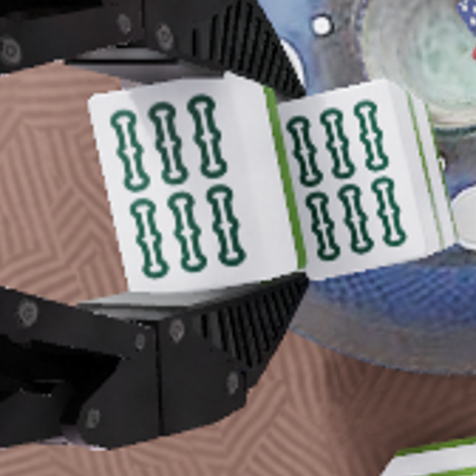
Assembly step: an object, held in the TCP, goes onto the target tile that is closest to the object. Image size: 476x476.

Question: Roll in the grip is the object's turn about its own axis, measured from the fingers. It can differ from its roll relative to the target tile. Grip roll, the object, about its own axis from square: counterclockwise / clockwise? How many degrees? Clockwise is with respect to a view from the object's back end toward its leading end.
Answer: 10 degrees counterclockwise
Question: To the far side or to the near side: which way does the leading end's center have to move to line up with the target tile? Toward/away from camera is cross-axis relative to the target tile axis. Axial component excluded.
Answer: near side
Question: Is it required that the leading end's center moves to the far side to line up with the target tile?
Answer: no
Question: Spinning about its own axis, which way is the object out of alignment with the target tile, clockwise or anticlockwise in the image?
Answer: It's out clockwise.
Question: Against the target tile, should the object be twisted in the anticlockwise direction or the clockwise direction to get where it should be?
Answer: anticlockwise
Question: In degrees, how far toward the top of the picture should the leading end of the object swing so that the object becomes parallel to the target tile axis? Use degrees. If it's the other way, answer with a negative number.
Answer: 0
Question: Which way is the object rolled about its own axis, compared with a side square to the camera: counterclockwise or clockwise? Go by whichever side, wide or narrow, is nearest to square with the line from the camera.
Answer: counterclockwise
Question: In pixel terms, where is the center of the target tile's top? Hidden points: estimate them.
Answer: (346, 181)
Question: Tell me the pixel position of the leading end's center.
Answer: (230, 188)
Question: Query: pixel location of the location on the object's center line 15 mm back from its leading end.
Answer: (200, 188)
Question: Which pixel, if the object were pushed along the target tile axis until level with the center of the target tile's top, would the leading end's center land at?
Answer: (235, 188)
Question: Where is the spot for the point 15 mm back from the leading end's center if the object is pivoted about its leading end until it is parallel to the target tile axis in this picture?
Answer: (199, 188)
